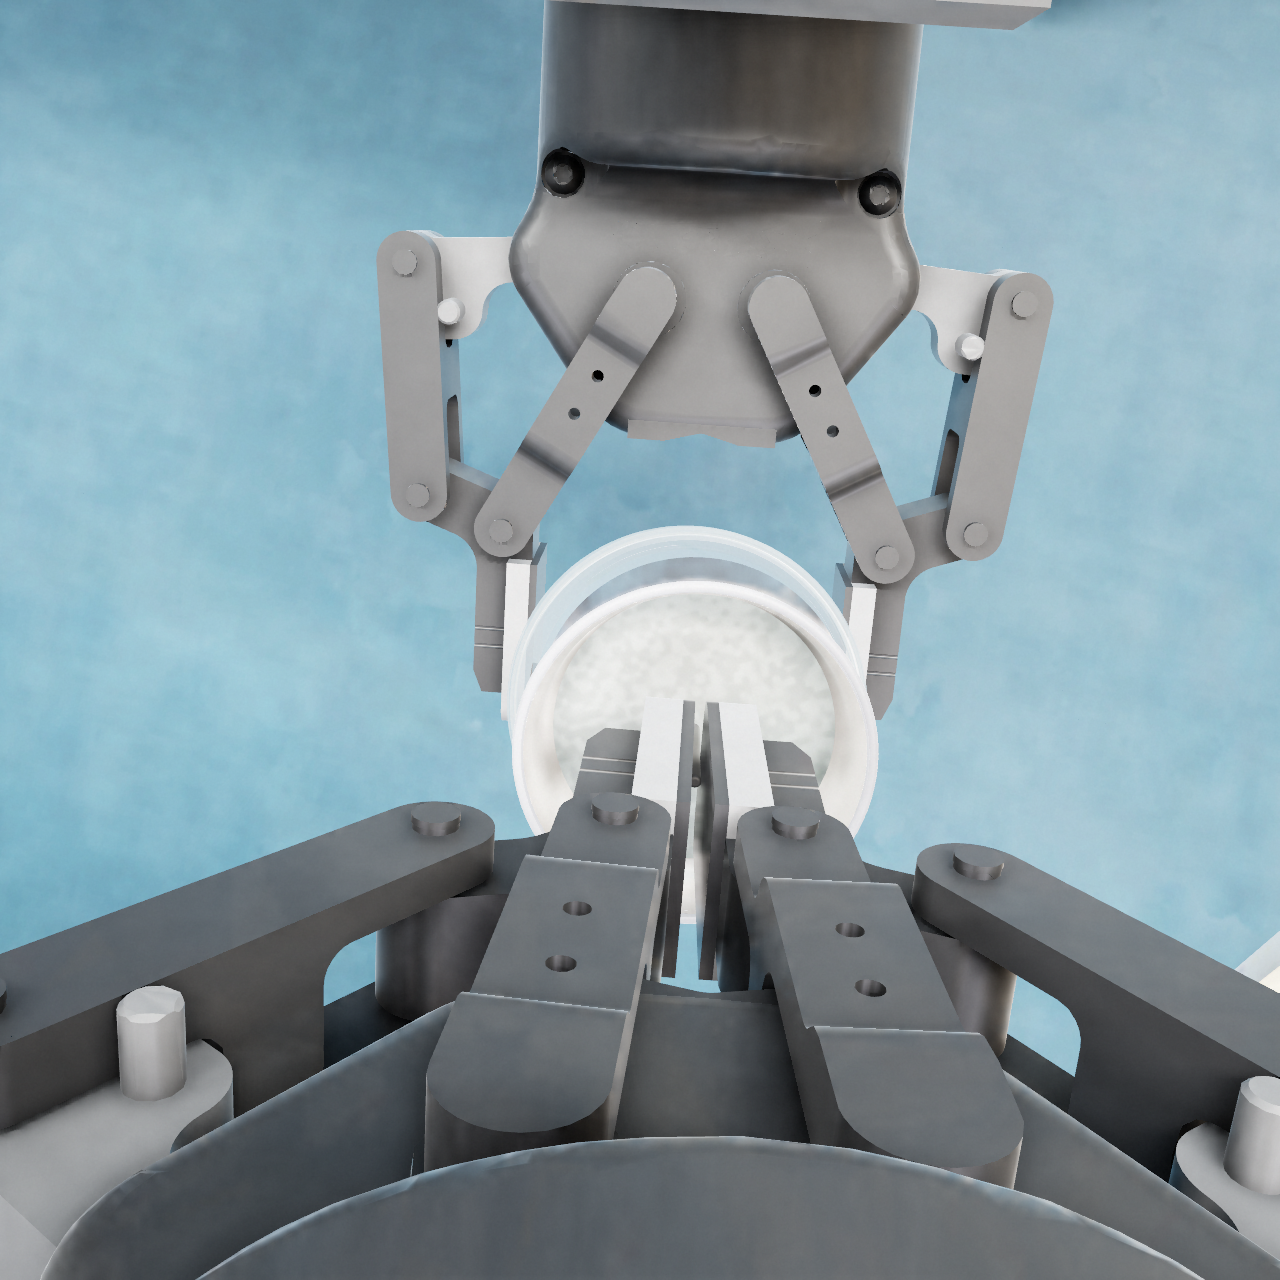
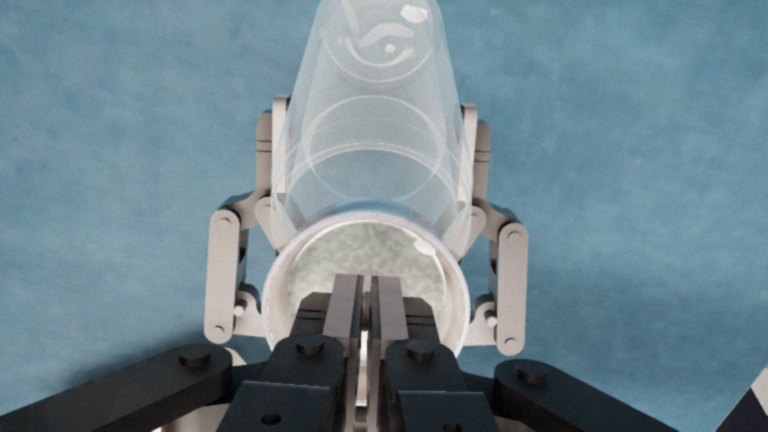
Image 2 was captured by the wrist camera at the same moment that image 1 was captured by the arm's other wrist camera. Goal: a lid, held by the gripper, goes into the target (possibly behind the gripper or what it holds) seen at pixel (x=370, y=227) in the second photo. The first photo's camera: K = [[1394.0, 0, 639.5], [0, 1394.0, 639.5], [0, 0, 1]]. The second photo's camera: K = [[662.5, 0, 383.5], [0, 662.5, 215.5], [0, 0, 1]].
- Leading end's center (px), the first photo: (693, 707)
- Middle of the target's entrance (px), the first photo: (688, 705)
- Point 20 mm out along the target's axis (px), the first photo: (691, 705)
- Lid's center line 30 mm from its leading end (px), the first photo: (695, 782)
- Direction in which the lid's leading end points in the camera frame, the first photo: [0.03, -0.29, 0.96]
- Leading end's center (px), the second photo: (367, 281)
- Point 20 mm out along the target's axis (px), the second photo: (368, 269)
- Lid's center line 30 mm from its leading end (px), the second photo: (364, 328)
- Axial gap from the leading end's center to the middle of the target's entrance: 25.2 mm
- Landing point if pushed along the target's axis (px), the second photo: (369, 226)
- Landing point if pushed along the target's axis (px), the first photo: (689, 707)
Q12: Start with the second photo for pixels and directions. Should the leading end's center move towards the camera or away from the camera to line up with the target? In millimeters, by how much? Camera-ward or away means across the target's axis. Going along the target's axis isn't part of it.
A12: Away, 0.2 mm
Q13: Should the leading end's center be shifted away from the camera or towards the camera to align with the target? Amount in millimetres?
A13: Away, 0.2 mm
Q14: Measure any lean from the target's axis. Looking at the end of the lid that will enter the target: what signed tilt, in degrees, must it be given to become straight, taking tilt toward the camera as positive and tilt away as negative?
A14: 19°
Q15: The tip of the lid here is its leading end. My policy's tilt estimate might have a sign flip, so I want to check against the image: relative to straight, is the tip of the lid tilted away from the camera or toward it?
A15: The tip is tilted away from the camera.
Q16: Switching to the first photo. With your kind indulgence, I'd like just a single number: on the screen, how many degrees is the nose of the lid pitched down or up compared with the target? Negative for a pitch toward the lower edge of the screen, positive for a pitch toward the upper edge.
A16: +19°
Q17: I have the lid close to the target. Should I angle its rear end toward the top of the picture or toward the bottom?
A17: Top
